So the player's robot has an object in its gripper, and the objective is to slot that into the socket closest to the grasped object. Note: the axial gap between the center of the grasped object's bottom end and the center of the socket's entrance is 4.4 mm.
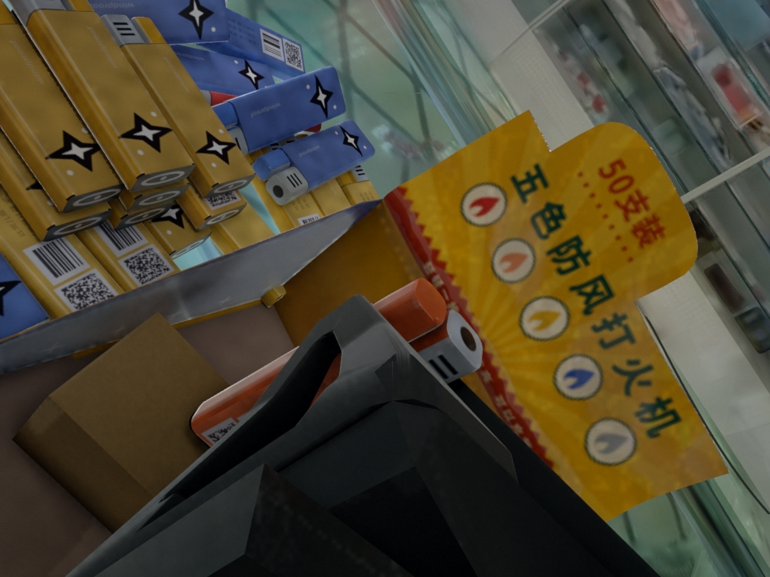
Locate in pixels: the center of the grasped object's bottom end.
[226, 439]
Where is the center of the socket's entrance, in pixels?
[228, 438]
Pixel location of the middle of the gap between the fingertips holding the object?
[382, 345]
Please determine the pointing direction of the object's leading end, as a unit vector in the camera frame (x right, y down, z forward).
[-0.76, 0.45, 0.48]
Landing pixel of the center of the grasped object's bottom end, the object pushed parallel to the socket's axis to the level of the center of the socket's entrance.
[219, 443]
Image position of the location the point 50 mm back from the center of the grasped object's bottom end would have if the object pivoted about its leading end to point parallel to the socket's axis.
[322, 382]
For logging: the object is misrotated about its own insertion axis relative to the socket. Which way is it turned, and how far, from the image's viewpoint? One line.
counterclockwise 8 degrees
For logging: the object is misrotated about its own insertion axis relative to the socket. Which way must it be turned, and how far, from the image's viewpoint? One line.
clockwise 8 degrees
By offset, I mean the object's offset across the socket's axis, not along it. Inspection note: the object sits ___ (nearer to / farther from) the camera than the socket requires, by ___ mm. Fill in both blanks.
Nearer to, 3.2 mm
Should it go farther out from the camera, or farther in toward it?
Farther out from the camera, 3.2 mm.
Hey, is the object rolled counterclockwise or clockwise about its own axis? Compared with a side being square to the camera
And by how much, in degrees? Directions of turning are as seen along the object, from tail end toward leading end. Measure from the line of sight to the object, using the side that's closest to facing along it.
Counterclockwise, 28 deg
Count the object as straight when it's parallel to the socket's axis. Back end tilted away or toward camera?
away
